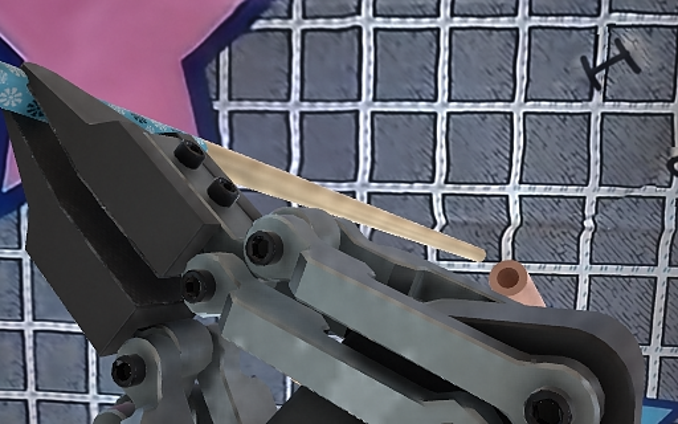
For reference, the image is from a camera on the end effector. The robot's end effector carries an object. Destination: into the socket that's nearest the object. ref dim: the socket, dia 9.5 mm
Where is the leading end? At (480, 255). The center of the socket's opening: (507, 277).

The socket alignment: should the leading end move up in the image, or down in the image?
Down

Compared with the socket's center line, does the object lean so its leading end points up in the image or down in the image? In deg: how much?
Up, 10 deg

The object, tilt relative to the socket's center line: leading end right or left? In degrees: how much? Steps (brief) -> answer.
Leading end at (480, 255)
50 mm back along its center line: (419, 233)
If it were straight, that would be at (447, 205)
The difference has a component of 31.4 px left
At about 2.68 px/mm, that's 31.4 / 2.68 = 11.7 mm
Its rear end leans asin(11.7 / 50) = 14° that way, so its leading end points right
=> Right, 14 deg

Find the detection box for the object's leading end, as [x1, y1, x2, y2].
[474, 248, 486, 262]

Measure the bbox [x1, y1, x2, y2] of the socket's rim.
[497, 267, 519, 288]

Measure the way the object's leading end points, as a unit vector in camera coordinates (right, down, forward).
[0.60, 0.21, 0.77]

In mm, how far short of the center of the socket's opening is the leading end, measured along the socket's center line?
18.6 mm

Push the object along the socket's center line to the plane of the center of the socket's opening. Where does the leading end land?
(490, 270)
